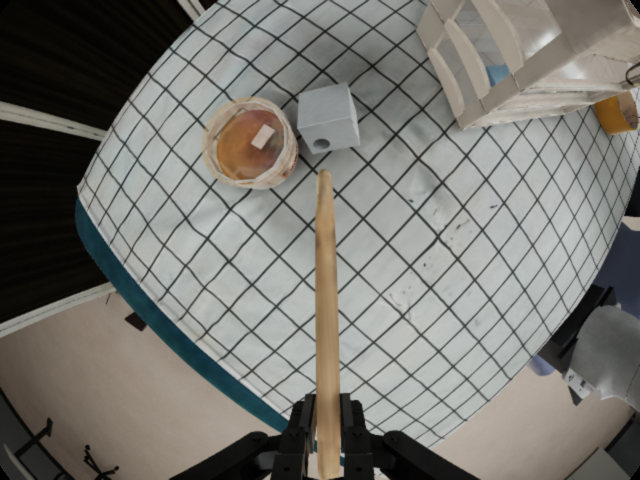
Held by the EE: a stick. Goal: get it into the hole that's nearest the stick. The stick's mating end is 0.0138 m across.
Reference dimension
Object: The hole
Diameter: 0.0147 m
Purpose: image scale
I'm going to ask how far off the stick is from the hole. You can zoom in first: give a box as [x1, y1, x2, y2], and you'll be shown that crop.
[280, 120, 410, 250]
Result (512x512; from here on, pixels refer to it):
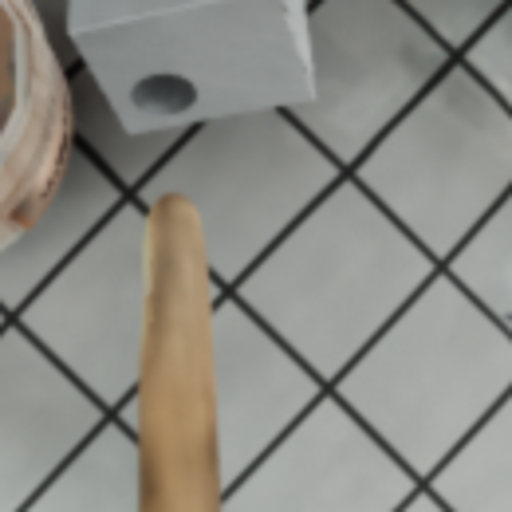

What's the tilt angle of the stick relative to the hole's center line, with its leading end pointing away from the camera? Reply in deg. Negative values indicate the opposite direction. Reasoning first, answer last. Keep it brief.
If it were straight, the stick would be seen about 57° from end-on
It's seen about 55° from end-on
Its tail end leans 57 - 55 = 2° towards the camera, so its leading end points away from the camera
Answer: 2

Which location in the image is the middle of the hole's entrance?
(163, 95)

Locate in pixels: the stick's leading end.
(173, 201)

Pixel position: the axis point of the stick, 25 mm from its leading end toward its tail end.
(175, 305)

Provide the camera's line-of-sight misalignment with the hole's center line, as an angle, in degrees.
51

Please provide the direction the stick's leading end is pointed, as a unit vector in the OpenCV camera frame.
[-0.01, -0.94, 0.35]

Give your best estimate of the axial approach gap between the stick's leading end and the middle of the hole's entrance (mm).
29.3

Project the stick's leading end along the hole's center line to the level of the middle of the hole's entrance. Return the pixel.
(170, 92)

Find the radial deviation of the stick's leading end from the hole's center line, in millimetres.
1.7
